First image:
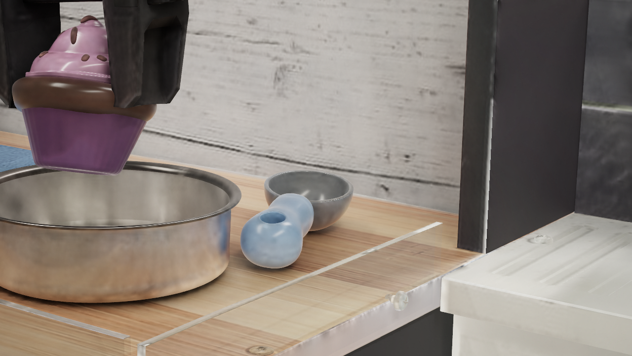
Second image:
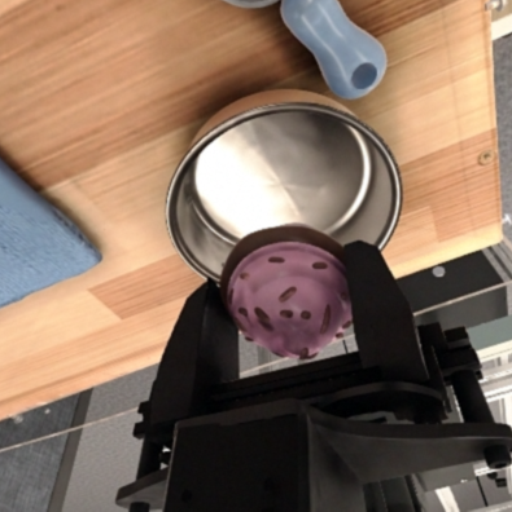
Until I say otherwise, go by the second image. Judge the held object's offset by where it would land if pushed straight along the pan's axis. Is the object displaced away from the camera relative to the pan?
Yes
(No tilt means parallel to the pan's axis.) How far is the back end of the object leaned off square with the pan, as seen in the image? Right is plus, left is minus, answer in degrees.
-8.7°
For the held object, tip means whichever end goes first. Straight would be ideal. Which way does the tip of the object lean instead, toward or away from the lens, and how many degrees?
Away from the lens, 14.8°
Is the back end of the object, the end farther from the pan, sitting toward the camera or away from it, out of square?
Toward the camera
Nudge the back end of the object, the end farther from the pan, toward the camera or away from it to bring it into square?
Away from it
